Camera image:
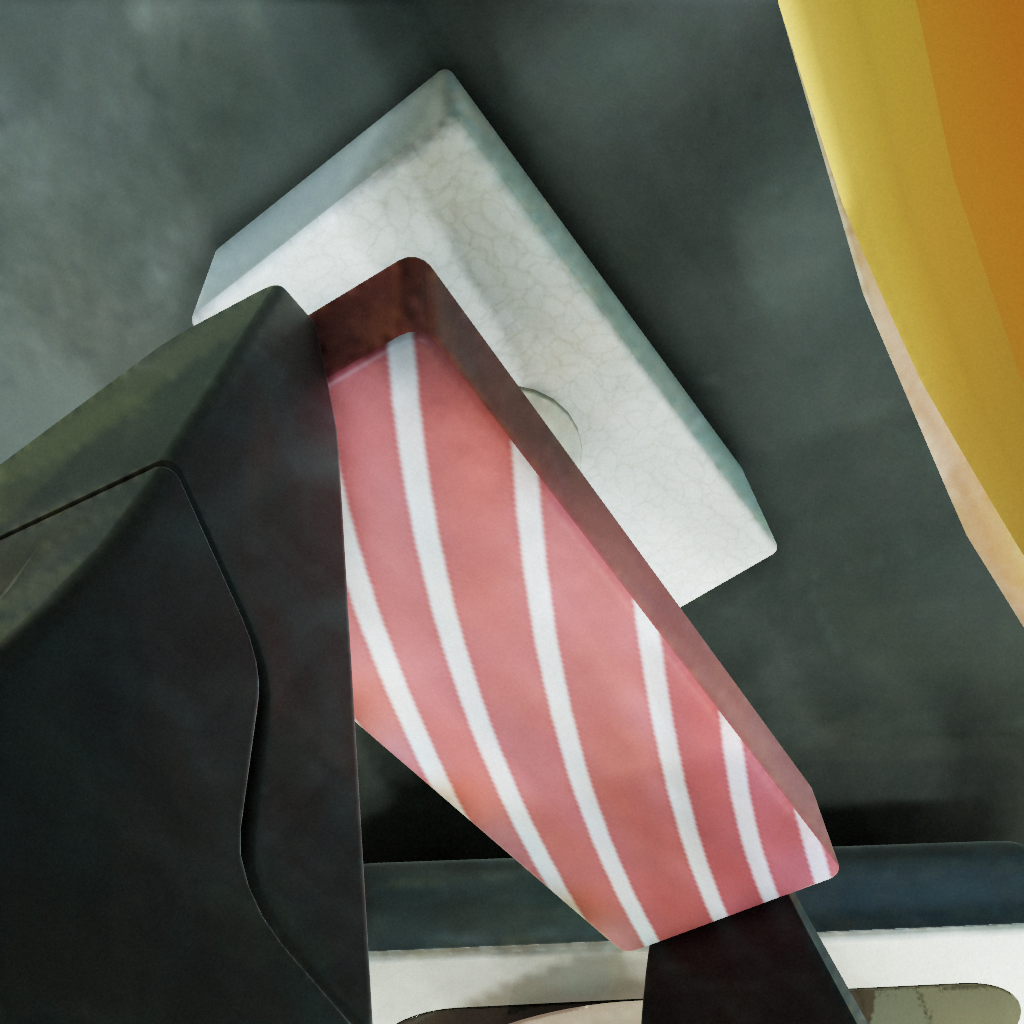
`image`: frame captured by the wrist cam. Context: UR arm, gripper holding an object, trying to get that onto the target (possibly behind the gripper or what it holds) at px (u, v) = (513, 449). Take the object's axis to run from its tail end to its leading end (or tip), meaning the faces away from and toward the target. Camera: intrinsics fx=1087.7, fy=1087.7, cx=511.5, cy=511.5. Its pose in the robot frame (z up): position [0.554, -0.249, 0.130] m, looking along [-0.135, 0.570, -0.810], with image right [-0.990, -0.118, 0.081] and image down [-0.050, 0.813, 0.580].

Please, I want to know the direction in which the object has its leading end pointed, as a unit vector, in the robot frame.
[0.01, -0.08, -1.00]

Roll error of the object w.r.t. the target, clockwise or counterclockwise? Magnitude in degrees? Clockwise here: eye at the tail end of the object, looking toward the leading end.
clockwise, 5 degrees

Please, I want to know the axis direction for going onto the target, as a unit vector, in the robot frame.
[0.00, 0.00, -1.00]

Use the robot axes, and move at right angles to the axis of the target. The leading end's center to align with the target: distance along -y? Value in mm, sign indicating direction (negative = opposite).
-4

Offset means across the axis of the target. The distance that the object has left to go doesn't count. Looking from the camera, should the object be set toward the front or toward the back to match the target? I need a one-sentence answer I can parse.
It should be set toward the back.

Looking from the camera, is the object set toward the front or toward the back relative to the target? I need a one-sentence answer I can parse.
It is set toward the front.

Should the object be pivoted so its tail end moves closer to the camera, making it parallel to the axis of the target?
yes

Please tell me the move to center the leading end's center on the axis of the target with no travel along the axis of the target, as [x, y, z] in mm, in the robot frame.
[-1.2, 3.6, 0.0]

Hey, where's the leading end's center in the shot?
(539, 640)

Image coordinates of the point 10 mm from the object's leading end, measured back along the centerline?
(551, 729)

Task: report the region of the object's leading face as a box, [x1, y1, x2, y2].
[131, 244, 815, 870]

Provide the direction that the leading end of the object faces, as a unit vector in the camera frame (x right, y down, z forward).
[-0.09, -0.65, 0.76]

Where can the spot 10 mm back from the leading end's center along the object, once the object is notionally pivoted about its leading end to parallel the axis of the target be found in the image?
(551, 722)

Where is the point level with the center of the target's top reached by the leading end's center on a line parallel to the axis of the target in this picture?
(506, 422)
